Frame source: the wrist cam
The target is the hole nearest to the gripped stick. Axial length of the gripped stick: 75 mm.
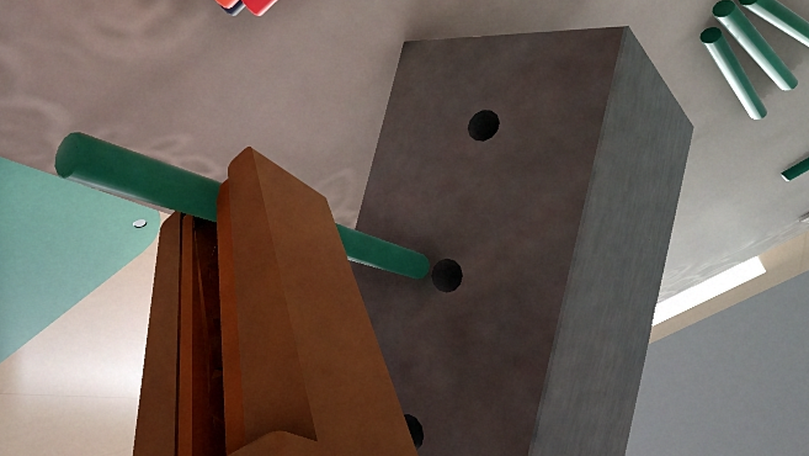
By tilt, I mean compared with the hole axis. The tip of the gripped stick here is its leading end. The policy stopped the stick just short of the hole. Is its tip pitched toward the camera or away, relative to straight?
Its tip is pitched away from the camera.

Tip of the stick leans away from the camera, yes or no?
Yes

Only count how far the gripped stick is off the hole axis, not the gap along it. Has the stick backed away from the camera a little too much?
Yes

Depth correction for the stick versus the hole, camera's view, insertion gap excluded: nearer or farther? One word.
nearer

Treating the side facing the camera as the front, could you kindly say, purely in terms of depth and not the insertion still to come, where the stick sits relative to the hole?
Behind it
